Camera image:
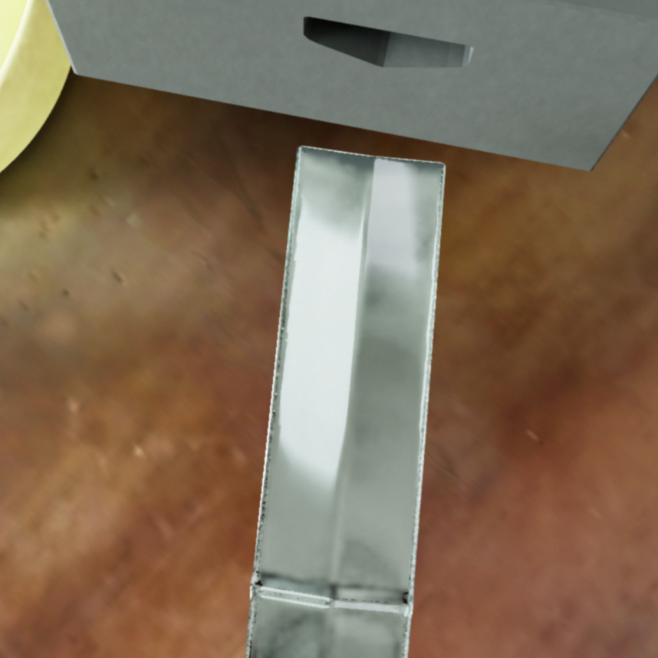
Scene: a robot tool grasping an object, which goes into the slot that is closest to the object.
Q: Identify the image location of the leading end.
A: (370, 155)

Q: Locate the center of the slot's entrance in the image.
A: (385, 49)

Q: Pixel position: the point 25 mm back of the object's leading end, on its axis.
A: (355, 332)

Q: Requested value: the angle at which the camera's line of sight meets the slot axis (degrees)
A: 49

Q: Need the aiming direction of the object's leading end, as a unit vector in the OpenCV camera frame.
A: [0.10, -0.79, 0.60]

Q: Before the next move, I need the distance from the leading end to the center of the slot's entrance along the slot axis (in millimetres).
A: 14.7

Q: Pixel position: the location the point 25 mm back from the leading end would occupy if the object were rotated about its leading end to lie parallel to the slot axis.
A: (333, 345)

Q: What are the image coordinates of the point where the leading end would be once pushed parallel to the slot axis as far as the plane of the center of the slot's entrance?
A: (388, 64)

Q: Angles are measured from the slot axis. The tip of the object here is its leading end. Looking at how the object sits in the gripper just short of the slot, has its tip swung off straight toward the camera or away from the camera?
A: Its tip has swung 10° away from the camera.

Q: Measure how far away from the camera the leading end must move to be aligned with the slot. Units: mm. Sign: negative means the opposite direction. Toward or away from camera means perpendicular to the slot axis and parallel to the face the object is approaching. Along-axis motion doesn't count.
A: -2.7

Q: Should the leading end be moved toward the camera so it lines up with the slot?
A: yes

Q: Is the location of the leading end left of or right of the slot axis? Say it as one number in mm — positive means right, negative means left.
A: 0.8

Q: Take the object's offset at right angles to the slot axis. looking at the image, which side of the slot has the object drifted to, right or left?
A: right
